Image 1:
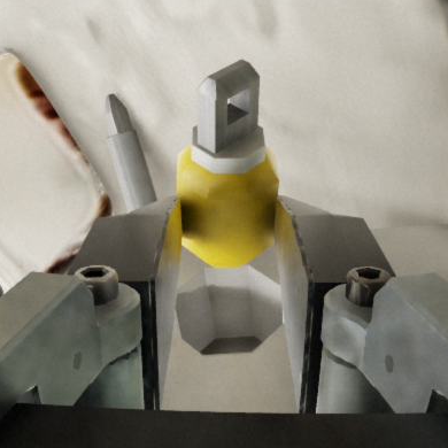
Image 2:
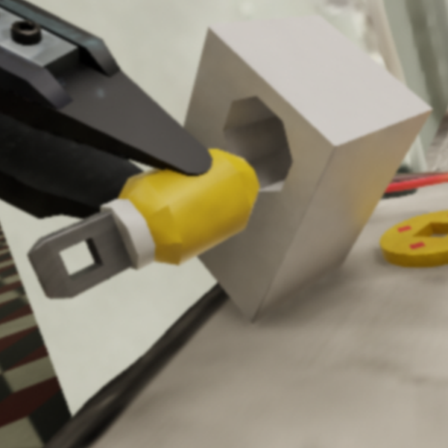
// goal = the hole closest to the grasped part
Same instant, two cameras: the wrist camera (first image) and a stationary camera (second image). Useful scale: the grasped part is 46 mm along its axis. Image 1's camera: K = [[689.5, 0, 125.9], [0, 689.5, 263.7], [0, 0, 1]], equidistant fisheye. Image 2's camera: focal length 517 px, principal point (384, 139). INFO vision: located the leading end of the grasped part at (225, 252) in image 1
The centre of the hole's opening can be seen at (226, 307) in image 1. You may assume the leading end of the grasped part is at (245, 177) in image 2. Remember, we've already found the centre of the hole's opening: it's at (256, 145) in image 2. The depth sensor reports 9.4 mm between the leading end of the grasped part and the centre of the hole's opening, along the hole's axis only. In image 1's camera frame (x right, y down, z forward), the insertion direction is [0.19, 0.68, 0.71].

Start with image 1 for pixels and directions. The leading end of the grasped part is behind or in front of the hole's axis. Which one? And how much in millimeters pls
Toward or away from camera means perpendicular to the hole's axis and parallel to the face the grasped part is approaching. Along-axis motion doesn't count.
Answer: Behind, 8.0 mm

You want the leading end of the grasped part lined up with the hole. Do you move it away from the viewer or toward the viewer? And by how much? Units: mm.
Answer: Toward, 8.0 mm

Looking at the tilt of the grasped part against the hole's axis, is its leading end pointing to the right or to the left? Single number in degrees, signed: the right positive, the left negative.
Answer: -7

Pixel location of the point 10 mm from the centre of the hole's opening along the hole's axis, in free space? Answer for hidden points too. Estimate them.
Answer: (222, 278)

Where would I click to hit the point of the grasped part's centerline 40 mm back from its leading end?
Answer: (228, 99)

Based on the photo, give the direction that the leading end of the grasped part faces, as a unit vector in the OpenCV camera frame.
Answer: [0.08, 0.69, 0.72]

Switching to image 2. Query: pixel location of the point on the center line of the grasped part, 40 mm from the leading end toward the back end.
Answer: (74, 259)

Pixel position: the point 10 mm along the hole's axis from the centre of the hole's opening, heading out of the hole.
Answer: (224, 155)

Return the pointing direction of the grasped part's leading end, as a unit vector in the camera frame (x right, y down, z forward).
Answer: [0.62, -0.33, 0.71]

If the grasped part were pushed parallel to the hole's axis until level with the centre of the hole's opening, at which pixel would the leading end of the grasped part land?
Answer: (274, 166)

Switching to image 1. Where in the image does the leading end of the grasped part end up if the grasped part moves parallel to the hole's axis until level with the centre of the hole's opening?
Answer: (228, 280)

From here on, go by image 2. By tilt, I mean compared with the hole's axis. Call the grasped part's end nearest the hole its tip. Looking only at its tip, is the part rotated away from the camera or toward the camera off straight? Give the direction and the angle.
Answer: Toward the camera, 5°

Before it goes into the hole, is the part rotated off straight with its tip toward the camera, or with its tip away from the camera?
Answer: It's rotated with its tip toward the camera.
